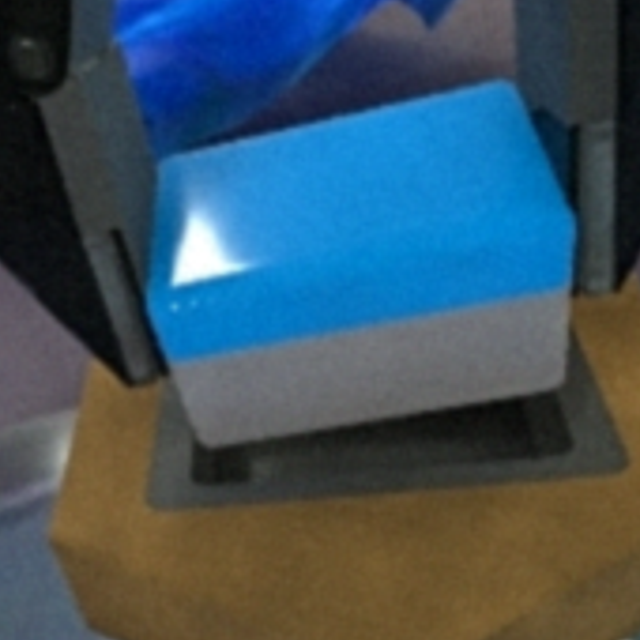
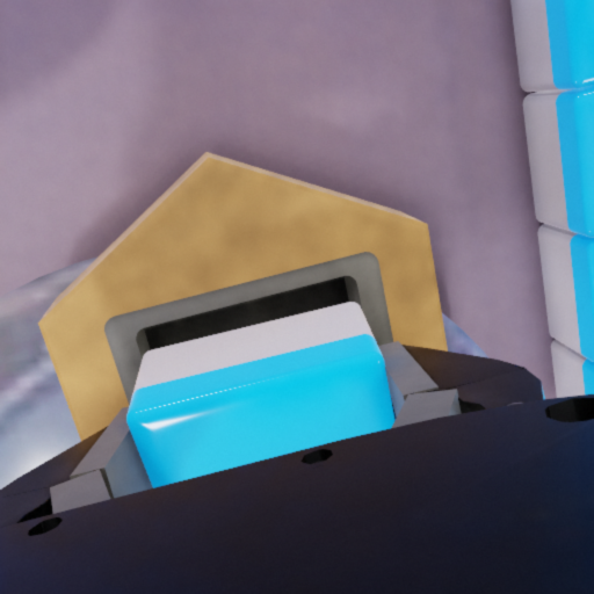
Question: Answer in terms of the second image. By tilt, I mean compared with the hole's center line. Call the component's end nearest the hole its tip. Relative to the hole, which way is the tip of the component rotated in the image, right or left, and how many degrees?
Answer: Right, 5.4 degrees
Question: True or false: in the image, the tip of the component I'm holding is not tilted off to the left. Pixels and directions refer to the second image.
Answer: True
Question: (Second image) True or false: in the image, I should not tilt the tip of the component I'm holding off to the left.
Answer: False
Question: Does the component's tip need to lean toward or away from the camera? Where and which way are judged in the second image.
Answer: It needs to lean away from the camera.
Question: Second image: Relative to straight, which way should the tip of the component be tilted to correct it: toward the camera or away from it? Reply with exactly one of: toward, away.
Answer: away
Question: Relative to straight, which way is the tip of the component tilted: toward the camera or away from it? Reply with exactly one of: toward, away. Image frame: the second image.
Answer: toward
